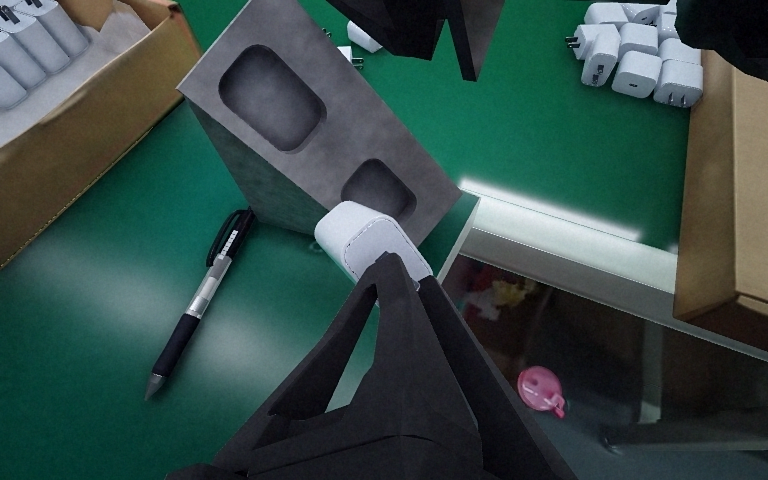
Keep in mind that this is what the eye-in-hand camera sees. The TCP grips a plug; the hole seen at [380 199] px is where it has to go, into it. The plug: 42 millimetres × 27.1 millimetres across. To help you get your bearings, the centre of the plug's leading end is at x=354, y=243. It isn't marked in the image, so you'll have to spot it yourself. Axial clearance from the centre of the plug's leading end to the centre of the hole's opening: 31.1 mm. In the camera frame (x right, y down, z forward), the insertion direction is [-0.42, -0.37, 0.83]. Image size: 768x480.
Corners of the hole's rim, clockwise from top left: x=372, y=151, x=422, y=202, x=388, y=242, x=333, y=196
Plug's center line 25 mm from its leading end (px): x=373, y=256
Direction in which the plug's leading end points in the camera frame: [-0.40, -0.22, 0.89]
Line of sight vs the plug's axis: 24 deg
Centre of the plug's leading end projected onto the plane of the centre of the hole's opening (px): x=335, y=222
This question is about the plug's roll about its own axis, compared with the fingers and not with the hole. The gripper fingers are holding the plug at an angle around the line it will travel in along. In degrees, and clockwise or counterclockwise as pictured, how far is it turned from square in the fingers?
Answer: 10 degrees, clockwise
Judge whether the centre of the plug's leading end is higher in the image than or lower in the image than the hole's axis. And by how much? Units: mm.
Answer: Lower, 9.9 mm
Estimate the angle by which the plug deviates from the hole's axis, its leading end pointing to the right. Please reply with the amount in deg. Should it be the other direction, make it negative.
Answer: 1
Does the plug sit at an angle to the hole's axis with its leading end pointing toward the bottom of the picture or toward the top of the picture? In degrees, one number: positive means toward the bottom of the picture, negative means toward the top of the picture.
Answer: 9
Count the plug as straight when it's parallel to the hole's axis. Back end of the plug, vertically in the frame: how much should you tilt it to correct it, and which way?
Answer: 9°, down
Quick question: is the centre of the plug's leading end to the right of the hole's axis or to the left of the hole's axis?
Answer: Left
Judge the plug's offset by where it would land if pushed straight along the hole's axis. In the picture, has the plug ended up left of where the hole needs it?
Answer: Yes
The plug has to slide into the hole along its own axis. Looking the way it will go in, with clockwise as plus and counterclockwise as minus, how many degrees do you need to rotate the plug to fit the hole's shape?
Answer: -11°
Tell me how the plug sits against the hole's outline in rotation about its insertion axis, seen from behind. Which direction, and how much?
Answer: Clockwise, 11 degrees
